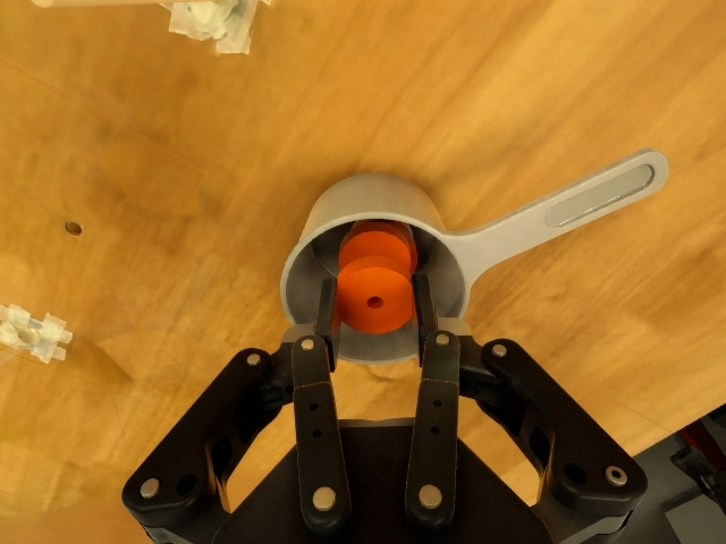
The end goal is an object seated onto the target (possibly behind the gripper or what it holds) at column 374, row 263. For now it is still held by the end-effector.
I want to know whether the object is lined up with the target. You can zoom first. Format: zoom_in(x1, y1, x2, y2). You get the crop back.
zoom_in(280, 200, 430, 350)
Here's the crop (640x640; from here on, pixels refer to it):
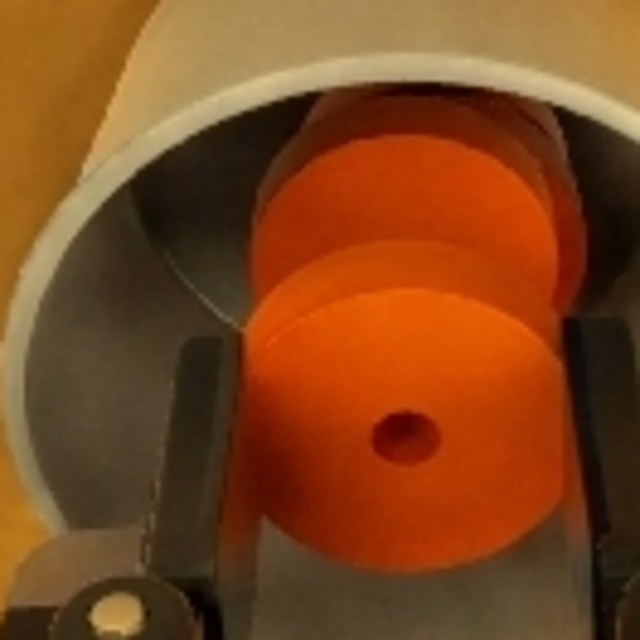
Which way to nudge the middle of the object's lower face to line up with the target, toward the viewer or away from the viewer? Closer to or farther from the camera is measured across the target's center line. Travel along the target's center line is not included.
away
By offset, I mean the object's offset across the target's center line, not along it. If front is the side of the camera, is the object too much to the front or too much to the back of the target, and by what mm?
Too much to the front, 1.9 mm.
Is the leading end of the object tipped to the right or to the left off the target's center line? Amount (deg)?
0°
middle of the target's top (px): (403, 270)
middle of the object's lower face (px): (404, 382)
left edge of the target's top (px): (248, 273)
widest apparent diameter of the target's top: 310 px
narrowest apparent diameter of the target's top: 254 px
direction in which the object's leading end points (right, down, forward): [0.01, -0.56, 0.83]
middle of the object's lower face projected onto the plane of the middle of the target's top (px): (401, 256)
